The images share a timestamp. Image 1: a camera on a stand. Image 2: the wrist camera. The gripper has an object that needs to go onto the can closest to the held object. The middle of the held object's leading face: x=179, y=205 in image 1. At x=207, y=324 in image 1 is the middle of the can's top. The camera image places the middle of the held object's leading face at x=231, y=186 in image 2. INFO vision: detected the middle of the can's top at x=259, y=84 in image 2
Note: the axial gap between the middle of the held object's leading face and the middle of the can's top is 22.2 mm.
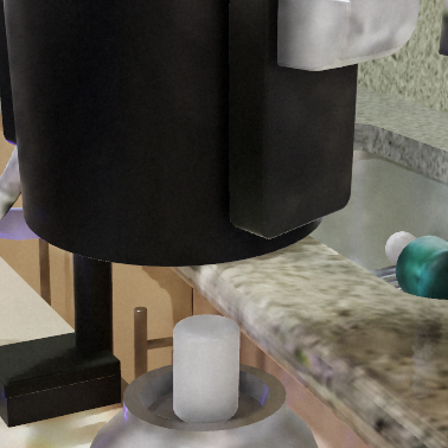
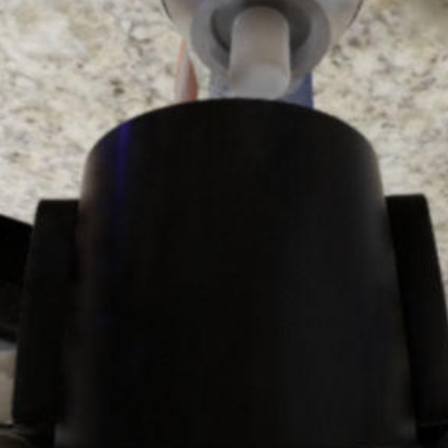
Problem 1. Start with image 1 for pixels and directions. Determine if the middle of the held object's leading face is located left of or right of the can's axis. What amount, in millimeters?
5.0 mm left
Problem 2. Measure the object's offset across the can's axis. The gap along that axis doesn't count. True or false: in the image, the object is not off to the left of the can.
False
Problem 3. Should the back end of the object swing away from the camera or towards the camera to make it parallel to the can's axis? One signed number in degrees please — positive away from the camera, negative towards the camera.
6.9
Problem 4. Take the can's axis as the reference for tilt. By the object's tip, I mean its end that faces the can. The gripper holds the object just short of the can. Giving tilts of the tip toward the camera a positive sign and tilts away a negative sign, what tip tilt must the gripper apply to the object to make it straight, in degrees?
+6.9°
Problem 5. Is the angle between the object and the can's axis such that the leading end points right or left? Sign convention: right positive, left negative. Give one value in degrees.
1.2
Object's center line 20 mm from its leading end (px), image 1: x=177, y=94
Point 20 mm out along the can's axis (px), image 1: x=208, y=219
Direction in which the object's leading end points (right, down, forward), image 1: [-0.08, 0.91, 0.41]
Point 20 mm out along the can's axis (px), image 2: x=256, y=166
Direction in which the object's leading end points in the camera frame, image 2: [-0.01, -0.76, 0.65]
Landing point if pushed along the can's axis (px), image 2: x=237, y=94
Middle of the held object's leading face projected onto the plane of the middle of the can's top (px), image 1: x=178, y=322
